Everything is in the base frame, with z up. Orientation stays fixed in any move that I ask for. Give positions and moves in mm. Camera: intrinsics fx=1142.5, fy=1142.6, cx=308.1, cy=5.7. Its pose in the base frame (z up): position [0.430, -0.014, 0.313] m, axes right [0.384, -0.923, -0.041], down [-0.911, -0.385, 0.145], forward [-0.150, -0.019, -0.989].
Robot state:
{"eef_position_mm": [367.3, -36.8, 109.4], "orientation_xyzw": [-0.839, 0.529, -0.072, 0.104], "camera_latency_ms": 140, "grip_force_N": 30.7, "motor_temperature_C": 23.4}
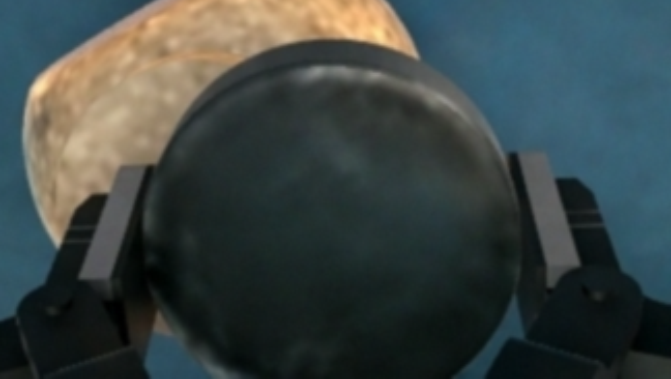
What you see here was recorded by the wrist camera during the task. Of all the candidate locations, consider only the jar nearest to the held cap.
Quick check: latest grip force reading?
30.7 N
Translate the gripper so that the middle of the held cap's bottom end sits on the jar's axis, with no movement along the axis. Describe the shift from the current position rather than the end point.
[-10.0, 23.0, 0.0]
